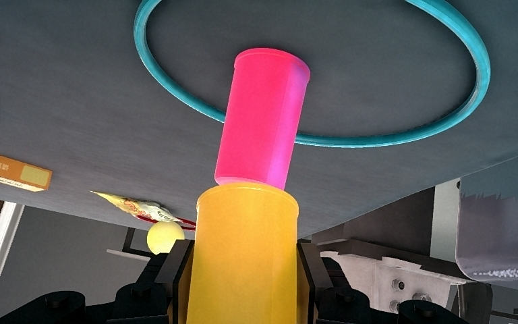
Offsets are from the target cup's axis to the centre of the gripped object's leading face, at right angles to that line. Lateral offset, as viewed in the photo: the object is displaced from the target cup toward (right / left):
Right
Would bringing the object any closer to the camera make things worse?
Yes
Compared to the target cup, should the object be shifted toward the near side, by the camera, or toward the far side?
Toward the far side, 11.7 mm.
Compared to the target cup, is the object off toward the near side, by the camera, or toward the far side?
Toward the near side, 11.7 mm.
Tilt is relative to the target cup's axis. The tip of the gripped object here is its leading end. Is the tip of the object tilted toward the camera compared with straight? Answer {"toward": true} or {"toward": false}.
{"toward": false}
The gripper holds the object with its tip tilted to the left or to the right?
The tip is tilted to the left.
